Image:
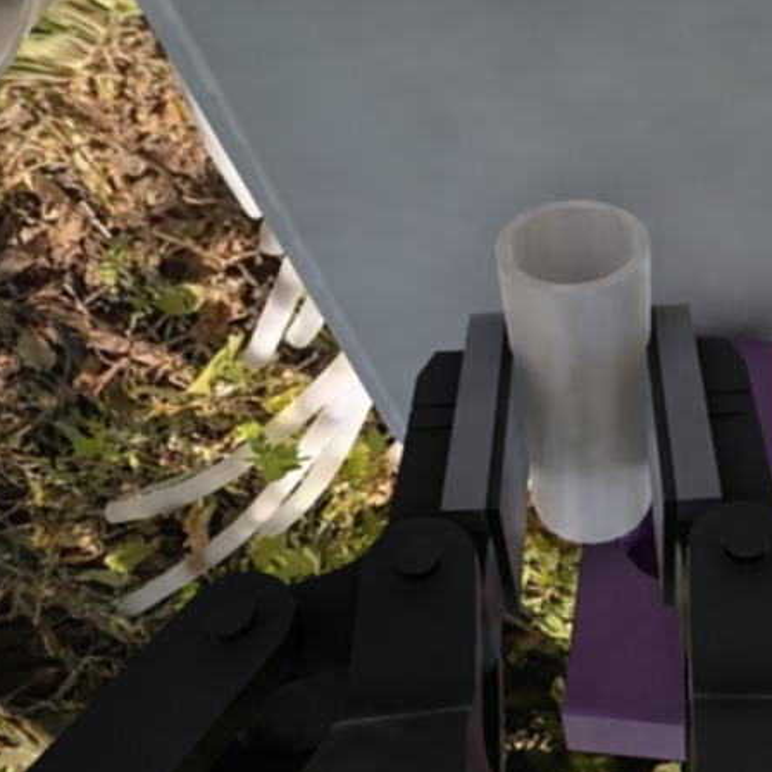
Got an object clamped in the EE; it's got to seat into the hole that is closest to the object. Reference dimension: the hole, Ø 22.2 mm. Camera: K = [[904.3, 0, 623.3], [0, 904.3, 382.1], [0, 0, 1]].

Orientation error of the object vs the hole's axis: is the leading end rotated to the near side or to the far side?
Near side
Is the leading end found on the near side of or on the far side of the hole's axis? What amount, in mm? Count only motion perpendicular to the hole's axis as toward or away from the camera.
7 mm to the near side
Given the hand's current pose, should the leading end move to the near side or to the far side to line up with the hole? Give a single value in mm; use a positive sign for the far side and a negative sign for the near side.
7
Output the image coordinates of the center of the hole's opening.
[676, 527]
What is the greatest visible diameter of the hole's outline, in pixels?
116
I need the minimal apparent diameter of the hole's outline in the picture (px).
107
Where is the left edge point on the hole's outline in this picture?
[618, 522]
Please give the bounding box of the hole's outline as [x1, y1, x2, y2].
[618, 474, 734, 583]
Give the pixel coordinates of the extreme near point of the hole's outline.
[673, 583]
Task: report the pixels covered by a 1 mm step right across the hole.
5.2
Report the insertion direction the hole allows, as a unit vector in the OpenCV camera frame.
[-0.02, 0.52, 0.85]
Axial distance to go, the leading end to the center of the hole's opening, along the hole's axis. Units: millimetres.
28 mm
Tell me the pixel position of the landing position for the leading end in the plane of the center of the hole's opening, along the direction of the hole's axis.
[594, 556]
